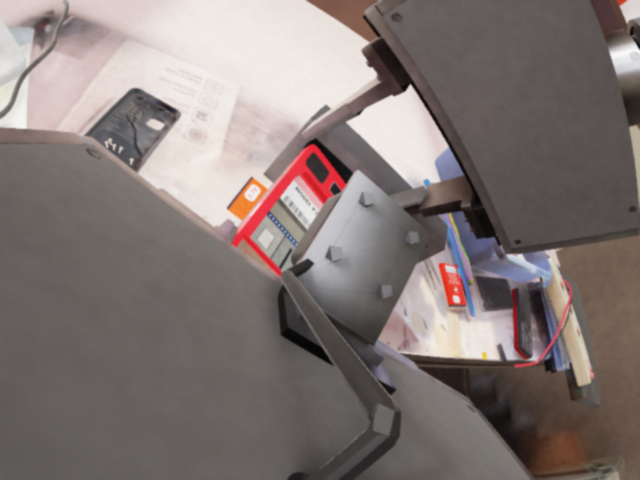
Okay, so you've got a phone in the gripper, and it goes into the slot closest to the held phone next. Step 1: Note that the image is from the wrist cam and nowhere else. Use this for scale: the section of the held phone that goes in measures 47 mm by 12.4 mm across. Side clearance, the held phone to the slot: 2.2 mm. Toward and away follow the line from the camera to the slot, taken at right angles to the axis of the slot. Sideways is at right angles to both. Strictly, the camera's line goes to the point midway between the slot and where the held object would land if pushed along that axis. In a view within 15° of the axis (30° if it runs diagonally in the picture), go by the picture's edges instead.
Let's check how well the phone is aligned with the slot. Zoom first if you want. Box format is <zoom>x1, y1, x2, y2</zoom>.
<zoom>210, 70, 440, 300</zoom>
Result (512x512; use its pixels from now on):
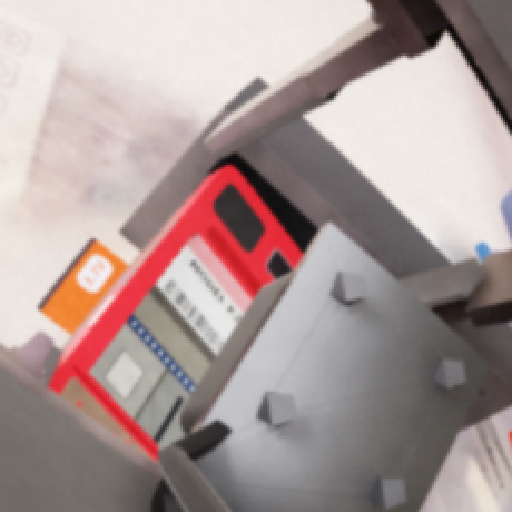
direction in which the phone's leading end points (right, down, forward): [0.36, -0.66, 0.66]
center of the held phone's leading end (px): (260, 224)

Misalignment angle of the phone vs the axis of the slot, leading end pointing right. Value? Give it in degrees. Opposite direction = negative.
-1
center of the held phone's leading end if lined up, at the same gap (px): (272, 219)
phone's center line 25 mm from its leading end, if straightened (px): (231, 264)
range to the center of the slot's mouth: 24.2 cm
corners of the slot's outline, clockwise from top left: (230, 147), (347, 256), (314, 282), (201, 178)

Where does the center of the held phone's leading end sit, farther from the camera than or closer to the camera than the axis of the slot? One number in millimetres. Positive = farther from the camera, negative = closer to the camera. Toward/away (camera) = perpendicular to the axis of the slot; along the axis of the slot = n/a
4.3

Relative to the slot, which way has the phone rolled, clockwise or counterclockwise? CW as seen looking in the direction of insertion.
clockwise

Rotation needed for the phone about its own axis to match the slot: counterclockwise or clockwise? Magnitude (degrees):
12° counterclockwise

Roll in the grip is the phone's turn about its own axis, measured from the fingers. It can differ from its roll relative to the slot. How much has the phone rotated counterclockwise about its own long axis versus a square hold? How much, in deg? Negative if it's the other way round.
-13
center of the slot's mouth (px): (274, 216)

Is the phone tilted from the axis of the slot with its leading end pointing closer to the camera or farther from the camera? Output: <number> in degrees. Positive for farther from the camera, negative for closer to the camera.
-1
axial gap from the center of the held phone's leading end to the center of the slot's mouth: 2.0 mm
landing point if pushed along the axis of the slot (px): (262, 221)
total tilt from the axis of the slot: 1°
